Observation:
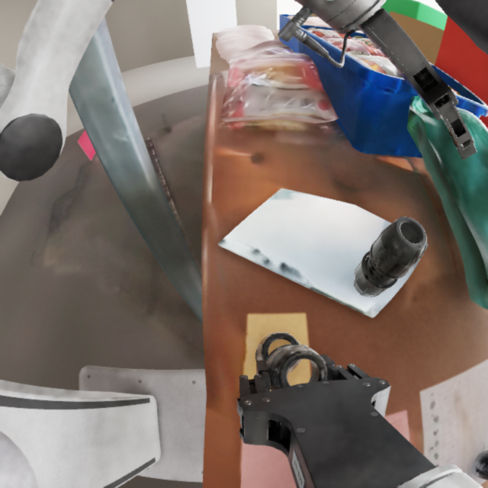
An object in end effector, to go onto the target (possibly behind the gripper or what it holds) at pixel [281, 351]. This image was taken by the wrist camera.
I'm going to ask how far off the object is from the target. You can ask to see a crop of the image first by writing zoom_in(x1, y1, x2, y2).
zoom_in(220, 320, 360, 460)
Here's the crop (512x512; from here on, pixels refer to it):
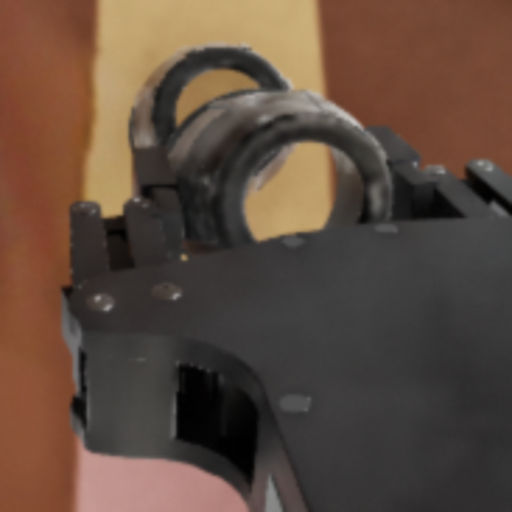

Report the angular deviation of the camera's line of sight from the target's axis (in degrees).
8

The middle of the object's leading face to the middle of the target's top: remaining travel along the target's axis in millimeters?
Unclear from nearly end-on: probably 0 to 11 mm. A look from the side would help.

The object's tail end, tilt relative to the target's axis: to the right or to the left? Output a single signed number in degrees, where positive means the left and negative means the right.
-5

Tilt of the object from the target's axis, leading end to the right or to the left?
left

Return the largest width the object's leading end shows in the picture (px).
199

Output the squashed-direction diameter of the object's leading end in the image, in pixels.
187

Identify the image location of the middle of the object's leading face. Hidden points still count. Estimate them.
(255, 184)

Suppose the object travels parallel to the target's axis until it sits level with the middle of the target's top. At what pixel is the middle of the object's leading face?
(251, 185)

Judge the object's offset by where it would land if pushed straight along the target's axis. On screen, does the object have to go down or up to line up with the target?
Up

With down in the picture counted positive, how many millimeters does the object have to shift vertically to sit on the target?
-19 mm

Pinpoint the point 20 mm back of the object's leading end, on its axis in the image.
(275, 191)

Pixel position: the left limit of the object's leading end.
(154, 190)

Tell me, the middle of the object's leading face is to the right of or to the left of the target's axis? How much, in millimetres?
6 mm right

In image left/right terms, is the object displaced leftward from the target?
No

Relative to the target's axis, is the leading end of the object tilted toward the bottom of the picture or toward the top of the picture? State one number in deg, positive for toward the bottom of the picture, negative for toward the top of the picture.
-7

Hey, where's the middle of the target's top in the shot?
(223, 112)

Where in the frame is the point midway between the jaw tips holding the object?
(266, 180)
